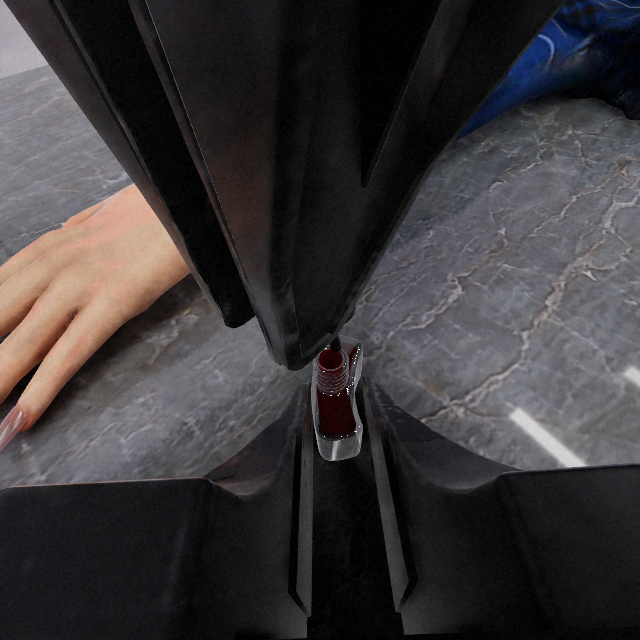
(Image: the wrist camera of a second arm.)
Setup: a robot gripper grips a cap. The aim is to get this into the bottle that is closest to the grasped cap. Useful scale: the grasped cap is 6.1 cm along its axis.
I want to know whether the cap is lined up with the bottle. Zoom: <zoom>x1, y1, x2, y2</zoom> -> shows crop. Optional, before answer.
<zoom>280, 320, 380, 420</zoom>
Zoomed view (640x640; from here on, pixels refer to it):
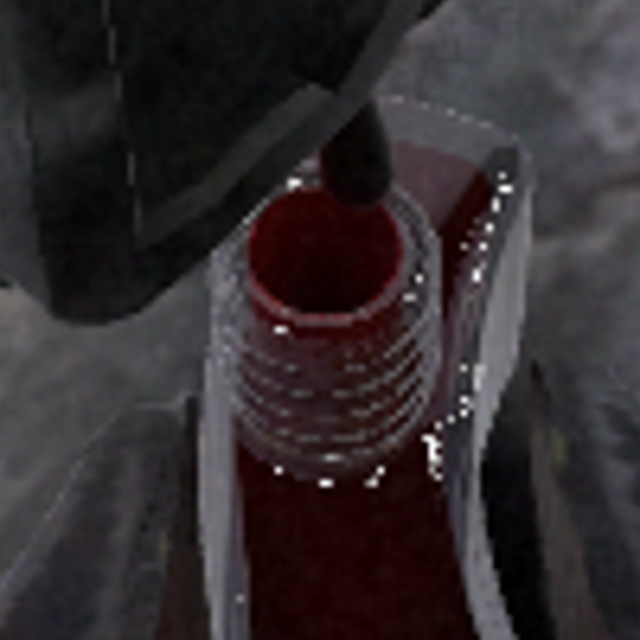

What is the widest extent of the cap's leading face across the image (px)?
78 px

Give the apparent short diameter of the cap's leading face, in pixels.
67 px

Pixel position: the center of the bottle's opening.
(324, 248)

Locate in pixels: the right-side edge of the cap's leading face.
(398, 179)

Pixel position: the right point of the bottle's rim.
(397, 242)

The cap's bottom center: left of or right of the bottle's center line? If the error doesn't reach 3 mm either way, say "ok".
ok

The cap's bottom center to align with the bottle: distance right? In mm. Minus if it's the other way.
-2

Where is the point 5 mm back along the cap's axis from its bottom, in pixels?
(350, 135)

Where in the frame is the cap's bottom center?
(359, 183)

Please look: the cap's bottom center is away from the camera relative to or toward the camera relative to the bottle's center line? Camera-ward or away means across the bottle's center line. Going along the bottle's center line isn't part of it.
away

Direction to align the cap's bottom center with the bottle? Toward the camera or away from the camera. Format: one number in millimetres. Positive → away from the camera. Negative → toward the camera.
-2

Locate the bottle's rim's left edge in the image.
(251, 255)

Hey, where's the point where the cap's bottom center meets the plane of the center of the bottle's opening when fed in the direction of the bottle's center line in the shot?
(361, 203)
